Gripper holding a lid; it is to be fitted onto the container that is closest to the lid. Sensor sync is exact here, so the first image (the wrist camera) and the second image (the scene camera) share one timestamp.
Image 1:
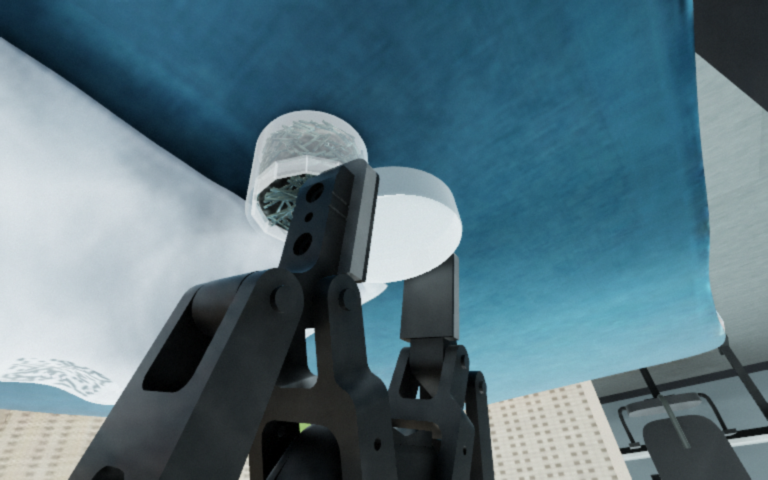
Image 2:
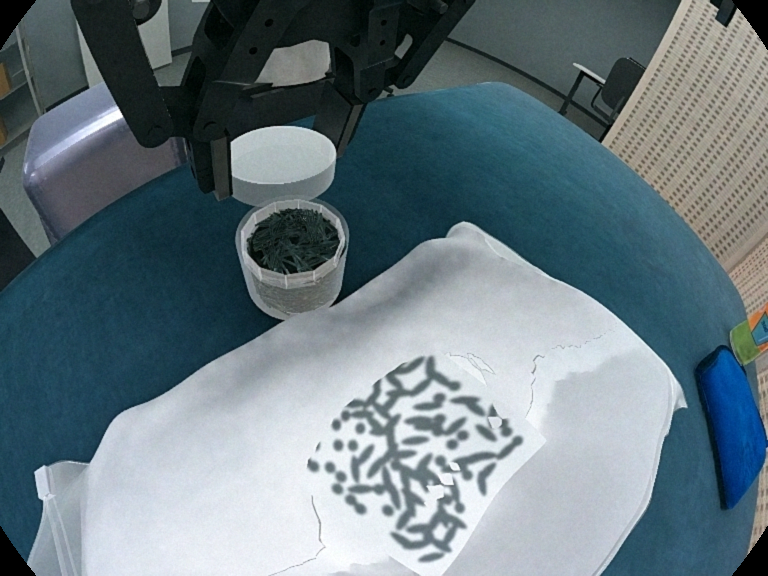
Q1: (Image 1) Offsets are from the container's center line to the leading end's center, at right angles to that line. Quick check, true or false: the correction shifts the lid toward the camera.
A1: False
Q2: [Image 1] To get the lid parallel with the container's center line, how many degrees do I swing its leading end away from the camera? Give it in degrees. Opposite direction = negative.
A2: 0
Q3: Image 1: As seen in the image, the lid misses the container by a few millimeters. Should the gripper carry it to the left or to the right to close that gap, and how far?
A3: To the left, 29.0 mm
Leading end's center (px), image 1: [384, 220]
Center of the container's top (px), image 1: [311, 213]
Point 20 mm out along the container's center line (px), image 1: [309, 253]
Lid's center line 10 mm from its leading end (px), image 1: [387, 241]
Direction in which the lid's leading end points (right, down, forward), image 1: [-0.12, -0.80, 0.59]
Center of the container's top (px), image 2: [292, 233]
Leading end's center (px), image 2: [278, 171]
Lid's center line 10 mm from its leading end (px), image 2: [278, 154]
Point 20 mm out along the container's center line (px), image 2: [291, 199]
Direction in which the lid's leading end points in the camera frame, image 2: [-0.19, 0.57, 0.80]
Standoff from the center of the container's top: 12.8 mm
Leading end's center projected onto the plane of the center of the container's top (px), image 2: [279, 191]
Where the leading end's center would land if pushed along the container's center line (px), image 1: [381, 195]
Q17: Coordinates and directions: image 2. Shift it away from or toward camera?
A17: Toward
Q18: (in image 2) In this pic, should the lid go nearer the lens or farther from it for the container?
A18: Nearer
